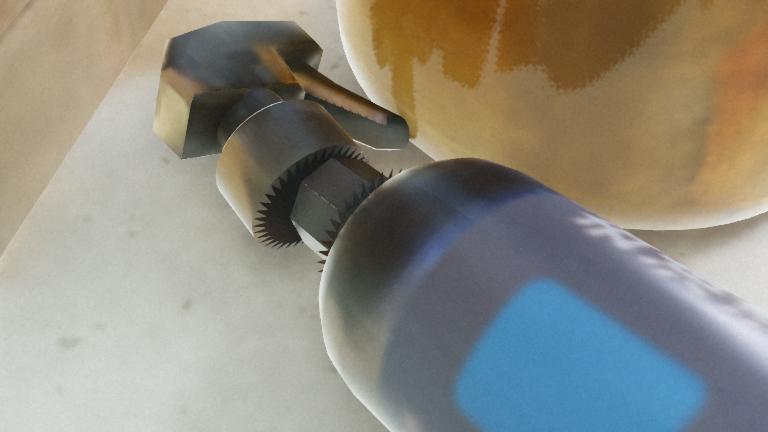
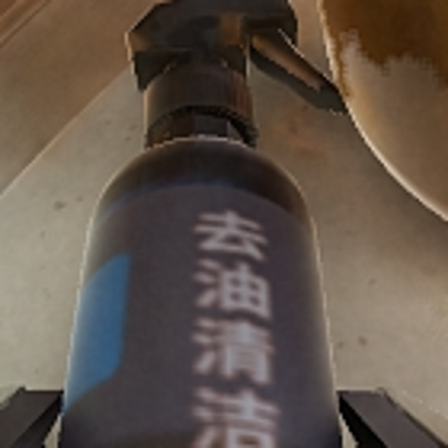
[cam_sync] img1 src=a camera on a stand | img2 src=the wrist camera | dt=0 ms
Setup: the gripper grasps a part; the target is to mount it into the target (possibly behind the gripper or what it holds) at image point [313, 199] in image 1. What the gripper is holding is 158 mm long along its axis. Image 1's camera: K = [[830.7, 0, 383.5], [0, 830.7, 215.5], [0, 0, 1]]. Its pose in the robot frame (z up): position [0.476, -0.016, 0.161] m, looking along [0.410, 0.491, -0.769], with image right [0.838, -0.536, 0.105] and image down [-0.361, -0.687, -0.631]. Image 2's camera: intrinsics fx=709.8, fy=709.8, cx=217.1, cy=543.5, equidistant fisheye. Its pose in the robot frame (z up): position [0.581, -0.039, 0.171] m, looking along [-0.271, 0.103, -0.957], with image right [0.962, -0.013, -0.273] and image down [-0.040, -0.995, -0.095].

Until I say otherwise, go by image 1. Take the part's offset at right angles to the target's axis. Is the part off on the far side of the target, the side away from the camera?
No
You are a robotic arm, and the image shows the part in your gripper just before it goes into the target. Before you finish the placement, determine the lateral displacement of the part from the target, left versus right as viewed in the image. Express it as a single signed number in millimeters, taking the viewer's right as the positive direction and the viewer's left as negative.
+3 mm
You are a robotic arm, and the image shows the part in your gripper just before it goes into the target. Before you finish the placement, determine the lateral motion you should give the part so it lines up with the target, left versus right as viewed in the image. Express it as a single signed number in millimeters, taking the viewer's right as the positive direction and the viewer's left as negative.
-3 mm
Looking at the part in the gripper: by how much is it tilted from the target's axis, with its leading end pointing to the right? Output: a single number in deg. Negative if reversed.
-9
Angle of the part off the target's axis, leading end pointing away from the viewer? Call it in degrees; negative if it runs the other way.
14
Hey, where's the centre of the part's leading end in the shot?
(332, 201)
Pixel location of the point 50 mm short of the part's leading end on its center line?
(501, 331)
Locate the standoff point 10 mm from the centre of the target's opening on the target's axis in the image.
(339, 231)
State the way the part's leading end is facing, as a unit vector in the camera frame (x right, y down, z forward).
[-0.60, -0.45, 0.66]
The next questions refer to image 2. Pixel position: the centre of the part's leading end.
(202, 146)
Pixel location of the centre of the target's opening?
(201, 141)
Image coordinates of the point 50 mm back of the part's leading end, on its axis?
(201, 282)
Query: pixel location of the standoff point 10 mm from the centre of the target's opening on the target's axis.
(203, 170)
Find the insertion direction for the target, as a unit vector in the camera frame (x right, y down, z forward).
[-0.06, -0.99, 0.12]
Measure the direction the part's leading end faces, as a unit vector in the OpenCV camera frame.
[-0.01, -0.92, 0.39]
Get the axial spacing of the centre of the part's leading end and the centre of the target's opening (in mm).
5 mm
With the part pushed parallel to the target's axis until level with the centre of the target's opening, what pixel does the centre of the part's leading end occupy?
(201, 131)
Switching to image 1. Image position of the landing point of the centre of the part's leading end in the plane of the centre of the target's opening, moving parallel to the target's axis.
(319, 185)
